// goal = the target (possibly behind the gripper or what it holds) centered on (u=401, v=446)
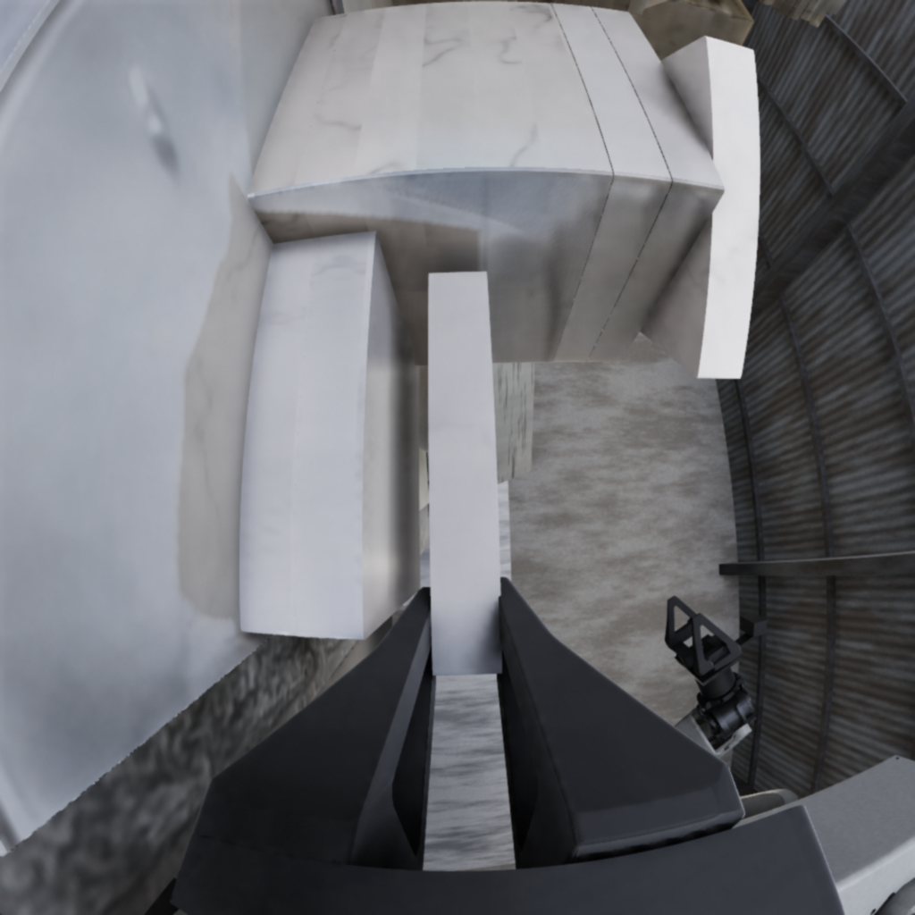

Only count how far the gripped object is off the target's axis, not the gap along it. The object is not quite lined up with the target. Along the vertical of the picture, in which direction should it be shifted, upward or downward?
Upward
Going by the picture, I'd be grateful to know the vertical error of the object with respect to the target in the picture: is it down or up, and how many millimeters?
Down, 11 mm
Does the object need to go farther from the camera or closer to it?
Closer to the camera, by 5 mm.
